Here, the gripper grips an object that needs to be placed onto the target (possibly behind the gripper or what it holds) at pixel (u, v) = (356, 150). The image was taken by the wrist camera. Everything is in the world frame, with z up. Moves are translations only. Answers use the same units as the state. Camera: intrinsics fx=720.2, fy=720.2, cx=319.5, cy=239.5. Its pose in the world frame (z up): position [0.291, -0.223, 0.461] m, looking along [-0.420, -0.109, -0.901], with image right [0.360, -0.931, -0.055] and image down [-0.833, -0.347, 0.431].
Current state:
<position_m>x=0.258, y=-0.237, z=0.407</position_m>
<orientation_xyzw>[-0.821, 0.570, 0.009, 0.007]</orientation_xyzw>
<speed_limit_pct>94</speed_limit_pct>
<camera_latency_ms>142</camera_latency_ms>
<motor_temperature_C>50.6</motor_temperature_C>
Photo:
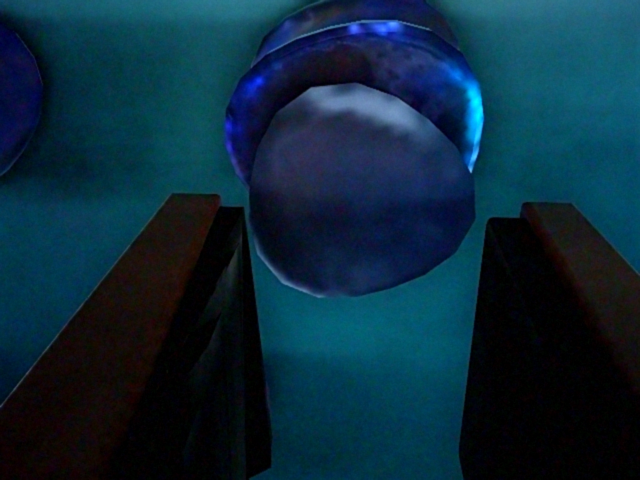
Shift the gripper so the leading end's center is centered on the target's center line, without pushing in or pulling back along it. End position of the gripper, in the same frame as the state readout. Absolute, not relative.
x=0.261, y=-0.236, z=0.407
